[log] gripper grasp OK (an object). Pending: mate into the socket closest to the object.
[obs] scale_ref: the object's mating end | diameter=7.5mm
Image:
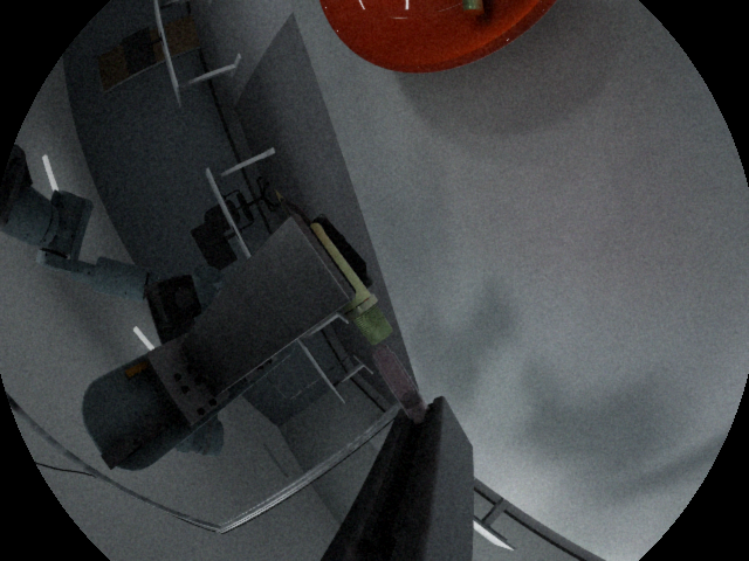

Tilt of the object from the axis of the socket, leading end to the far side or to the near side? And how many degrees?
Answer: 2.9 deg to the near side

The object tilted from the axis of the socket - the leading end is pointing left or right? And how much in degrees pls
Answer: 4.9 deg right

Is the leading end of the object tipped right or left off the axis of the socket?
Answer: right

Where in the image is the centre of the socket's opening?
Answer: (382, 337)

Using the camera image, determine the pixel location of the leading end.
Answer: (379, 349)

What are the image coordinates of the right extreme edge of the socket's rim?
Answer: (391, 330)

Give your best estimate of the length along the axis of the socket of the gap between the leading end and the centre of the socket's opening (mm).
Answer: 3

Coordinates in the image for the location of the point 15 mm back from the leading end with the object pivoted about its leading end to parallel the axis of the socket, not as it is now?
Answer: (405, 384)

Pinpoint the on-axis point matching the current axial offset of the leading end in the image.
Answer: (387, 343)

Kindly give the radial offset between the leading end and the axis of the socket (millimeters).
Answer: 3
